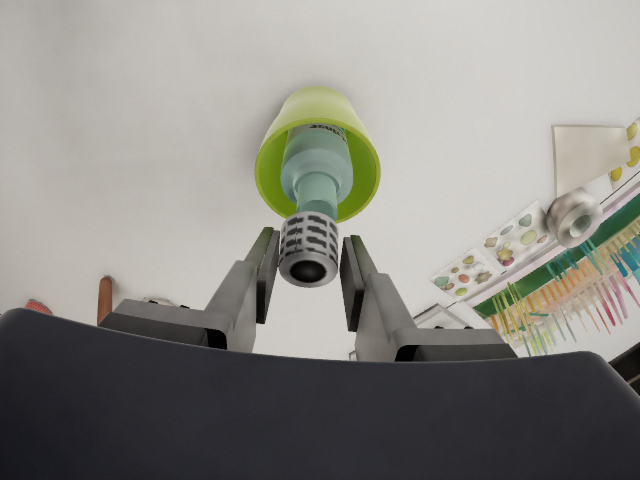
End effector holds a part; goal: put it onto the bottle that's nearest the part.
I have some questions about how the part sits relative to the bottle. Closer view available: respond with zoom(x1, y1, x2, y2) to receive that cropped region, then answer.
zoom(260, 160, 370, 270)
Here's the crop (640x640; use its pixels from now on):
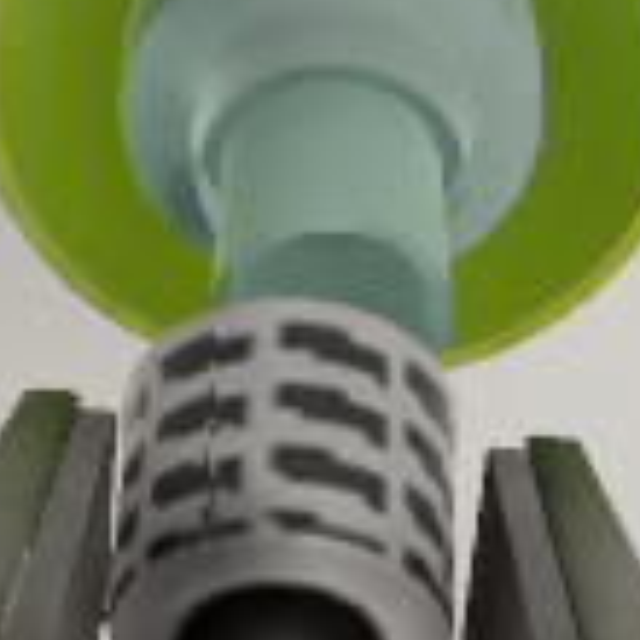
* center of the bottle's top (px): (331, 316)
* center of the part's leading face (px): (290, 425)
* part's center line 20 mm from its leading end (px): (280, 617)
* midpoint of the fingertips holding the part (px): (292, 528)
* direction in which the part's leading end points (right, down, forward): [0.02, -0.72, 0.69]
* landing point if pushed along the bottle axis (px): (292, 360)
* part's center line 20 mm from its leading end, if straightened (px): (285, 603)
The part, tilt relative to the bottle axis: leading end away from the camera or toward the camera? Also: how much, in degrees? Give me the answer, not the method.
toward, 5°
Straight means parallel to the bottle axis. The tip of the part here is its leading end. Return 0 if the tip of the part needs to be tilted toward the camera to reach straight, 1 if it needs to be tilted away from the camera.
1
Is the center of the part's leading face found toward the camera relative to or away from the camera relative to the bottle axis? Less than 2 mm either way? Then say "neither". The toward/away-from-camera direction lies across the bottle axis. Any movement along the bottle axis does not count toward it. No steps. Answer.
away
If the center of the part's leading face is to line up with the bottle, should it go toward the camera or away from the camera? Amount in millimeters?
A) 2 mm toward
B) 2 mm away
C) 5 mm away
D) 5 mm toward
D
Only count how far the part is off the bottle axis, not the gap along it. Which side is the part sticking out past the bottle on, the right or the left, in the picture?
left
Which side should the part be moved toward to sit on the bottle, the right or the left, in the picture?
right
